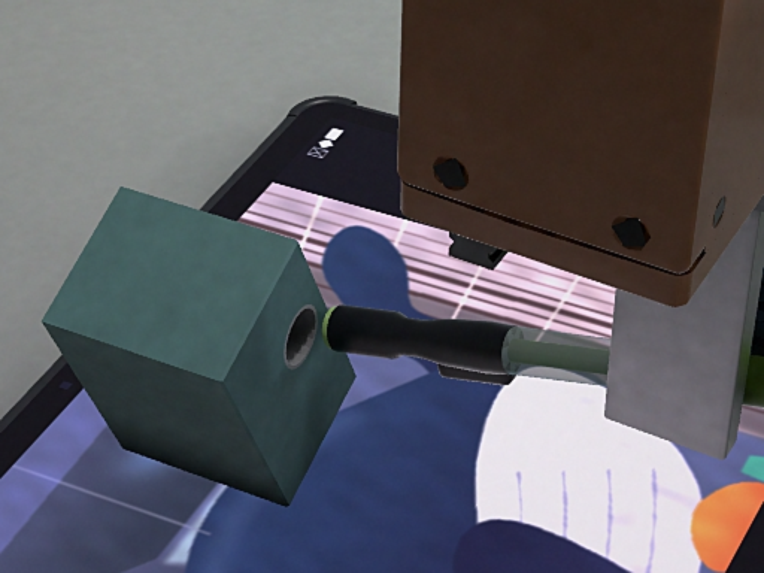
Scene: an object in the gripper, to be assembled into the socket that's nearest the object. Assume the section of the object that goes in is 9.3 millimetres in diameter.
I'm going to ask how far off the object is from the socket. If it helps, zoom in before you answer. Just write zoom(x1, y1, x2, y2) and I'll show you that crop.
zoom(260, 190, 530, 460)
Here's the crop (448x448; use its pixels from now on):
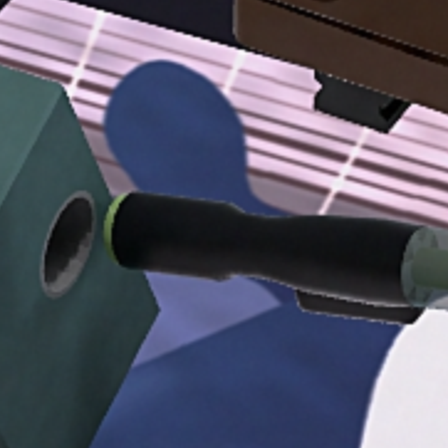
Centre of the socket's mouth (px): (68, 244)
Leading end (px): (122, 228)
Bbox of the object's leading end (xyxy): [101, 190, 143, 267]
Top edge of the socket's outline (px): (83, 196)
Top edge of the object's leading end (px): (129, 190)
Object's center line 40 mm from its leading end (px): (417, 266)
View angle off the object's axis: 58.3°
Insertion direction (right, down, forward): [-0.88, -0.27, 0.38]
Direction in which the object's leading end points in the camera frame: [-0.85, -0.10, 0.51]
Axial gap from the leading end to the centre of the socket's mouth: 0.39 cm
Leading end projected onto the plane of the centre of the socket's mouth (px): (94, 219)
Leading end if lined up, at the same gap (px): (96, 253)
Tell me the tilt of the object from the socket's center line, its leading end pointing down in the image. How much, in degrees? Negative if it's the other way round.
+8.9
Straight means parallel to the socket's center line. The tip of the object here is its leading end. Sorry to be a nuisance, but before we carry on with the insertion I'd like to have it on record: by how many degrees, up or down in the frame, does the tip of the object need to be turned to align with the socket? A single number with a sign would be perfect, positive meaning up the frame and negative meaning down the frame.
+8.9°
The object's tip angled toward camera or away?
away
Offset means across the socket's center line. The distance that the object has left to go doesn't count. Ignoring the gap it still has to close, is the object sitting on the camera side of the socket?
No
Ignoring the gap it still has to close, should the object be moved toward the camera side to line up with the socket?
Yes
